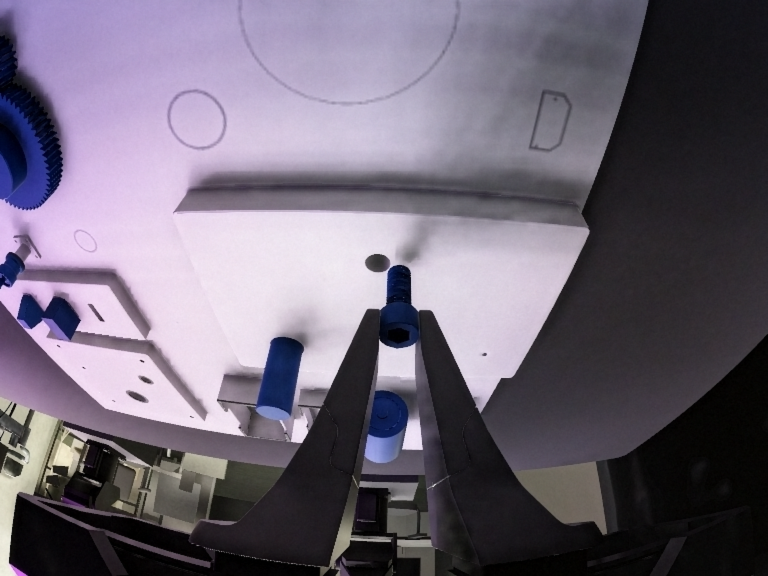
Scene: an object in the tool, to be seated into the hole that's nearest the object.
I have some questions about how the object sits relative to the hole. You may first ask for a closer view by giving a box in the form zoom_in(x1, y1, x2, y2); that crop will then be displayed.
zoom_in(340, 240, 460, 360)
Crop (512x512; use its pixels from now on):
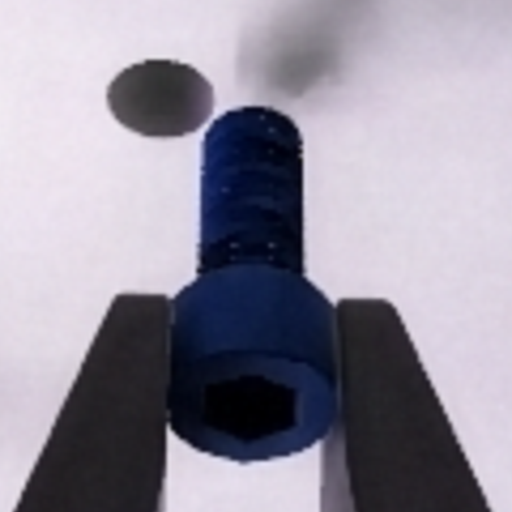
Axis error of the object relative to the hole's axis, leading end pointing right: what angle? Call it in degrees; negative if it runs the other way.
0
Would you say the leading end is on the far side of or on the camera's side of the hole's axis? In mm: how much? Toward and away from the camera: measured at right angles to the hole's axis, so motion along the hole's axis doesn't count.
Camera's side, 0.7 mm
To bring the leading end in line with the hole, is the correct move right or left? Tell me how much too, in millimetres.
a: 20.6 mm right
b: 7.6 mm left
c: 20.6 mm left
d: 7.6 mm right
b
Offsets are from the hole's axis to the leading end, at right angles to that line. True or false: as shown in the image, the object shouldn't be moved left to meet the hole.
False
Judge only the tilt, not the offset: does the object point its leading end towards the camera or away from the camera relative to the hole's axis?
Away
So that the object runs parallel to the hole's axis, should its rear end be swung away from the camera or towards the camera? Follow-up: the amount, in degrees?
Away, 4°
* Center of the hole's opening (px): (161, 100)
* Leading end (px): (252, 139)
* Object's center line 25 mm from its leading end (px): (250, 372)
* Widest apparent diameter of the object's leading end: 101 px
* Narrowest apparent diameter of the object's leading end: 75 px
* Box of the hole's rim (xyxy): [108, 60, 214, 137]
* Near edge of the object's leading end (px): (254, 100)
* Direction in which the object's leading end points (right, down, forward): [0.03, -0.69, 0.73]
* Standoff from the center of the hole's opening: 4.9 mm
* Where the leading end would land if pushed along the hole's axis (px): (252, 98)
